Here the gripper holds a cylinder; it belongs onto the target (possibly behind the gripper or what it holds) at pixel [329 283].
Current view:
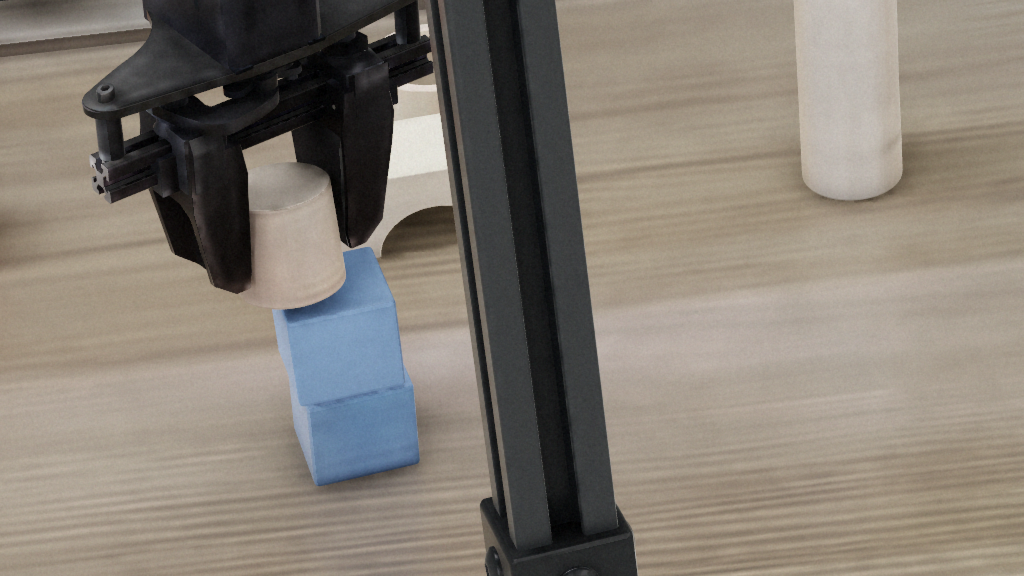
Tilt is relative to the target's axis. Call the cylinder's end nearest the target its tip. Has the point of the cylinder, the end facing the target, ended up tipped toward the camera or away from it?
Toward the camera
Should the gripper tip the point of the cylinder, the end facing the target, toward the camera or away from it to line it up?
Away from it
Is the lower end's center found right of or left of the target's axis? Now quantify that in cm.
0.98 cm left
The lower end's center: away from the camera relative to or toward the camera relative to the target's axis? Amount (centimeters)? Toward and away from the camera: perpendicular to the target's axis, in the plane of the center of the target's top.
0.55 cm toward
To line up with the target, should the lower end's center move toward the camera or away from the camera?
away
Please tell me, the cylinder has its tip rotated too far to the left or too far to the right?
Too far to the right.
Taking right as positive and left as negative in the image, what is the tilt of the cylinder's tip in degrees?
3°
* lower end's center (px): (292, 284)
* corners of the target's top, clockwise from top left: (264, 265), (371, 243), (396, 300), (287, 323)
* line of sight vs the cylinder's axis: 63 degrees
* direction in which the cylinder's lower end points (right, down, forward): [0.13, 0.88, 0.46]
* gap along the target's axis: 0.46 cm
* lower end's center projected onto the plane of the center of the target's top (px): (294, 299)
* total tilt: 8 degrees
